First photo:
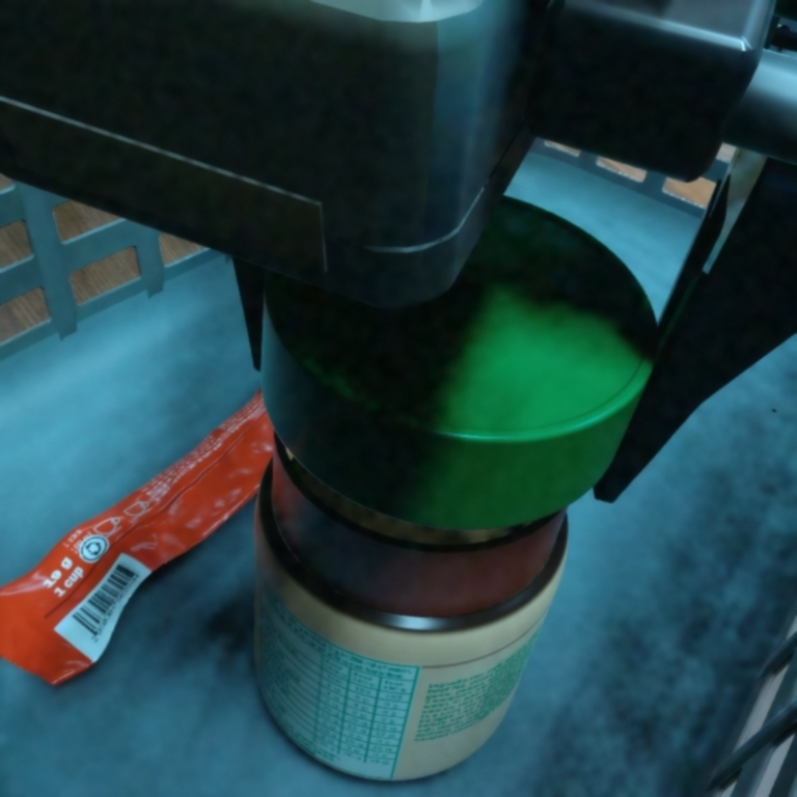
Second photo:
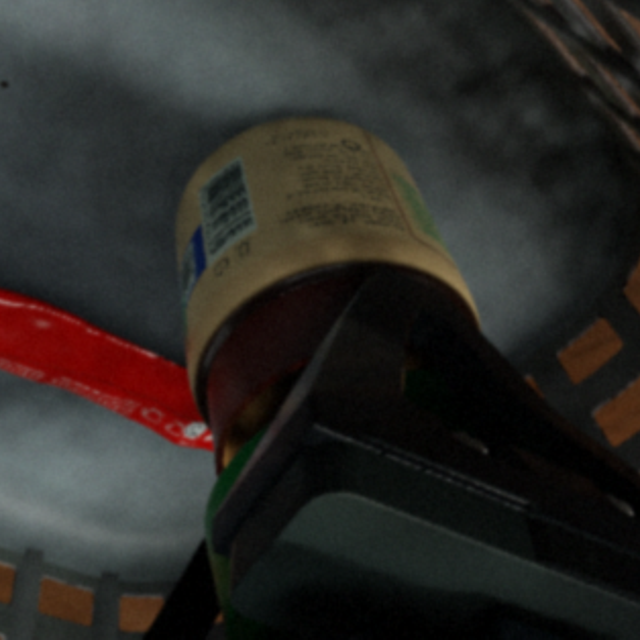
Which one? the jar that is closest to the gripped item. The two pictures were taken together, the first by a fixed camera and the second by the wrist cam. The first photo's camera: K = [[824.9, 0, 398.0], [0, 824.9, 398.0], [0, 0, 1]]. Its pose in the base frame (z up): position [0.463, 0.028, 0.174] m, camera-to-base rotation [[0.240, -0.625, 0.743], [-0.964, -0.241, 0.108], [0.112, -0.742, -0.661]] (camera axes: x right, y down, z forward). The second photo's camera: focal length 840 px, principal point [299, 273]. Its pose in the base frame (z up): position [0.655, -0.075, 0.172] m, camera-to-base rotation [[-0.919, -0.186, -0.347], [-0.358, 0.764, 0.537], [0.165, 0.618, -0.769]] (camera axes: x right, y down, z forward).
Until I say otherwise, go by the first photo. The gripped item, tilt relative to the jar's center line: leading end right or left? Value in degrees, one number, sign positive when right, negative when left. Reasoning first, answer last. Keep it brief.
Leading end at [443, 380]
20 mm back along its center line: [463, 295]
If it were straight, that would be at [461, 289]
The difference has a component of 3.0 px right
At about 6.05 px/mm, that's 3.0 / 6.05 = 0.5 mm
Its rear end leans asin(0.5 / 20) = 1° that way, so its leading end points left
Answer: -1
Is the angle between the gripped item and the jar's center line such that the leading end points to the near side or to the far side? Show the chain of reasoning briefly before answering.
If it were straight, the gripped item would be seen about 50° from end-on
It's seen about 46° from end-on
Its rear end leans 50 - 46 = 4° to the near side, so its leading end points to the far side
Answer: far side
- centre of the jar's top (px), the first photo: [429, 428]
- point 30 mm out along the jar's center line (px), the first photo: [453, 300]
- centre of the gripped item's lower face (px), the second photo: [376, 495]
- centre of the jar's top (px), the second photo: [361, 448]
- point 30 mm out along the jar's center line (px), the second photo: [399, 582]
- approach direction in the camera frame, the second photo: [-0.16, -0.62, 0.77]
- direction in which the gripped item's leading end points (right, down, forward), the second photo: [-0.24, -0.61, 0.76]
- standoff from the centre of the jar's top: 12.3 mm
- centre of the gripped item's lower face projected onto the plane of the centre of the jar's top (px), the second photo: [362, 444]
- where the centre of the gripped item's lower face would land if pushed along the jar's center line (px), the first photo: [434, 428]
